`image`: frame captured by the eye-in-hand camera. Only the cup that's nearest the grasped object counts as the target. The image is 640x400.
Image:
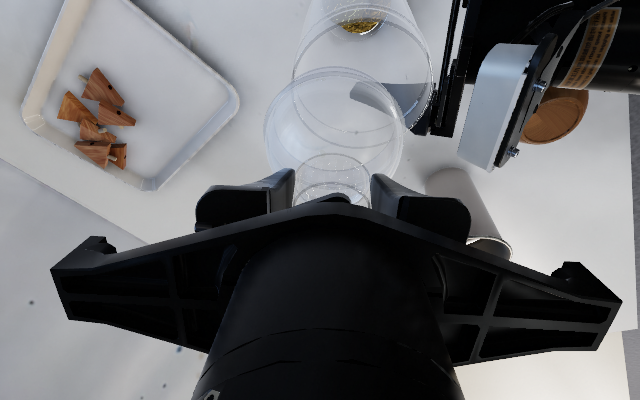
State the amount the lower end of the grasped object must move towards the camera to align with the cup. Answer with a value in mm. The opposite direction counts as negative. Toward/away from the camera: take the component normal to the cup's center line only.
20.4

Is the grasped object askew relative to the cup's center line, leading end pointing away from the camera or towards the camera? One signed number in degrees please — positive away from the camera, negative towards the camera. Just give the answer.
1

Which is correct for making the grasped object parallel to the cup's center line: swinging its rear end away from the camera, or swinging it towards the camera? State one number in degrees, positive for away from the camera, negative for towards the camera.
1
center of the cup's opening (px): (360, 93)
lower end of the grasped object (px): (334, 125)
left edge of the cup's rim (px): (293, 96)
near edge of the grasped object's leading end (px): (331, 65)
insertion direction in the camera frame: [0.05, -0.74, 0.67]
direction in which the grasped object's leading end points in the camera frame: [0.05, -0.72, 0.69]
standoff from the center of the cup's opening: 2.4 mm
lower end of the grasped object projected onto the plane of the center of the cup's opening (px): (334, 123)
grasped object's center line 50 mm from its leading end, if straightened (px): (332, 179)
